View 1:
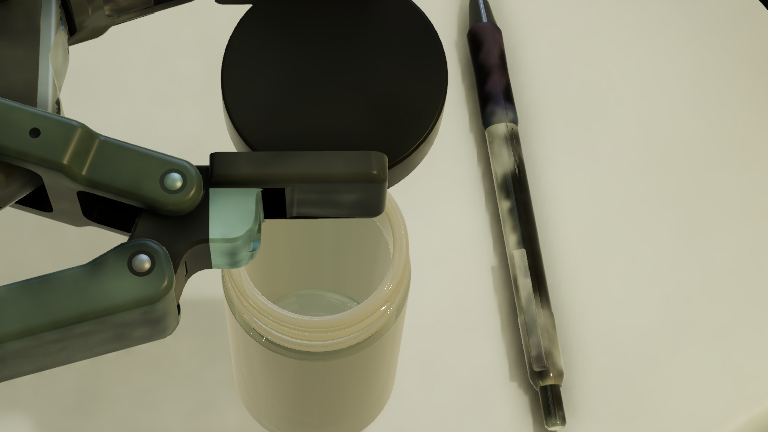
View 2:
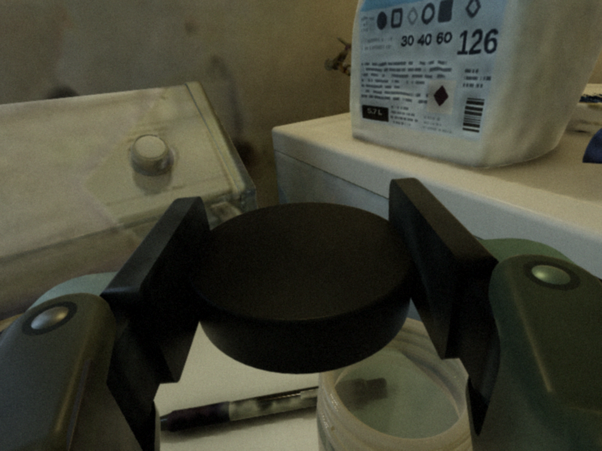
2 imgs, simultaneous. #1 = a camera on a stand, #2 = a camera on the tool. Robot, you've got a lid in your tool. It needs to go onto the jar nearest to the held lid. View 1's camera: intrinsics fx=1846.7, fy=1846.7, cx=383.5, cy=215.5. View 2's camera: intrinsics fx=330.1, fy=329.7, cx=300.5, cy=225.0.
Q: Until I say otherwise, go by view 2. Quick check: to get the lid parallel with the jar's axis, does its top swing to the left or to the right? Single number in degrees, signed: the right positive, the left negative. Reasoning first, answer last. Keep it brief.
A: Bottom at (302,288)
10 mm back along its center line: (299,255)
If it were straight, that would be at (299,255)
The difference has a component of 0.4 px to the right
At about 4.15 px/mm, that's 0.4 / 4.15 = 0.1 mm
Its top leans asin(0.1 / 10) = 1° that way, so its bottom points to the left
Answer: -1
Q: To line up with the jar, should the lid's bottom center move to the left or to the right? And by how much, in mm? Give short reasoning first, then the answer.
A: Bottom at (302,288), jar at (396,368)
Gap along the axis ≈ 27.4 mm
Pushed straight on, it lands at (309,362)
Its miss has a component of 87.8 px to the left
Scale that way ≈ 3.55 px/mm
Offset = 87.8 / 3.55 = 24.7 mm
Answer: 24.7 mm right
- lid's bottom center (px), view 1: (333,98)
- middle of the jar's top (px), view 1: (316,241)
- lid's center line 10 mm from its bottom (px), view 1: (334,79)
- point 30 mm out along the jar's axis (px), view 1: (317,193)
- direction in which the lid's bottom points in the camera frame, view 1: [-0.04, 0.35, 0.93]
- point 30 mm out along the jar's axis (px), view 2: (404,283)
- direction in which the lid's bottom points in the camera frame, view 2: [0.06, 0.88, 0.47]
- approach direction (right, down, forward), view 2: [0.07, 0.88, 0.47]
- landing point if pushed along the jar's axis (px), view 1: (332,146)
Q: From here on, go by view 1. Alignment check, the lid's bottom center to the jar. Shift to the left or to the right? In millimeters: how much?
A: 3.2 mm left
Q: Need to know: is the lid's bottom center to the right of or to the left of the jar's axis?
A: right
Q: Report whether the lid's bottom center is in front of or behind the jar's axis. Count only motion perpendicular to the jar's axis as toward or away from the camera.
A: behind
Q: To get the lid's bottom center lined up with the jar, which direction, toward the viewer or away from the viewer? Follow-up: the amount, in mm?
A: 24.5 mm toward
